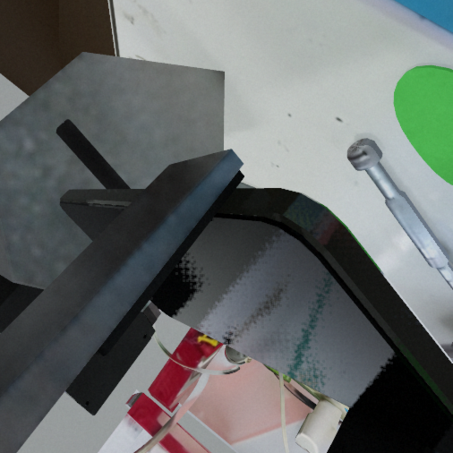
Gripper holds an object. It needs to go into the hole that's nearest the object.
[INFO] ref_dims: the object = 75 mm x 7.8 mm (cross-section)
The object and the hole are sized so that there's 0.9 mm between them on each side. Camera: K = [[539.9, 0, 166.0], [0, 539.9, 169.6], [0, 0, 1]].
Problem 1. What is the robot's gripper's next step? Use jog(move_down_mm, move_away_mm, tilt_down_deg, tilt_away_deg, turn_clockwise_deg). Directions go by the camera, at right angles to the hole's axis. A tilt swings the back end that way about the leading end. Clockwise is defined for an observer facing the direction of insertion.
jog(-33.5, 6.3, -2, 1, 1)
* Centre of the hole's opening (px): (113, 182)
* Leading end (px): (116, 253)
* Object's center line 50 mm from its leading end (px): (161, 268)
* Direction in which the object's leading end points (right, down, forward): [-0.42, 0.03, 0.91]
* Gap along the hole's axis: 22.1 mm
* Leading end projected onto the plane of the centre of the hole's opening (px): (100, 250)
